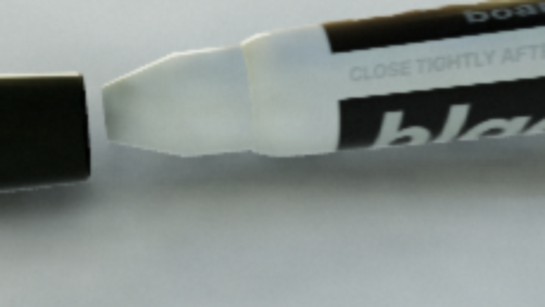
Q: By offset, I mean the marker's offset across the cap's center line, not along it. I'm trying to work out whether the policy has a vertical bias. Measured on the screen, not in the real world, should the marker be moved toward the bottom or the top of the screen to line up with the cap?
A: Bottom
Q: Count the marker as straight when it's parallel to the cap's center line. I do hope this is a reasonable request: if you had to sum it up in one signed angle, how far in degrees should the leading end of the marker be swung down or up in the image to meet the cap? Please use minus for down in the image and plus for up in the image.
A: +2.5°
